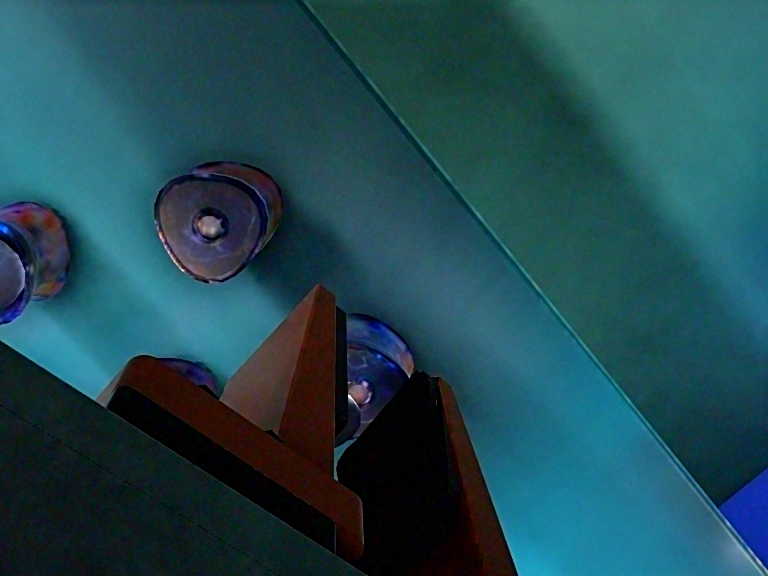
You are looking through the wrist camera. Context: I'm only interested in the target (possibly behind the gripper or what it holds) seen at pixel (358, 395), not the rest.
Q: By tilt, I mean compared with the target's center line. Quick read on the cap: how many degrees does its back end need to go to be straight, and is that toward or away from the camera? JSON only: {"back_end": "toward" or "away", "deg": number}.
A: {"back_end": "toward", "deg": 18}

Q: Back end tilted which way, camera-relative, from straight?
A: Away from the camera.

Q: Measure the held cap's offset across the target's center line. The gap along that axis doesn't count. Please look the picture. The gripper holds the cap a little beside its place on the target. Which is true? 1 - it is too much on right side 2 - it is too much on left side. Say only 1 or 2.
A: 2

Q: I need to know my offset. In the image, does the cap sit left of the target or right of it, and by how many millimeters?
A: Left of it, 9 mm

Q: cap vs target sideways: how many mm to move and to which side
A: 9 mm, right

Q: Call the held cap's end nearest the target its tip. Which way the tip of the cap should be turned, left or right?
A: It should be turned to the left.
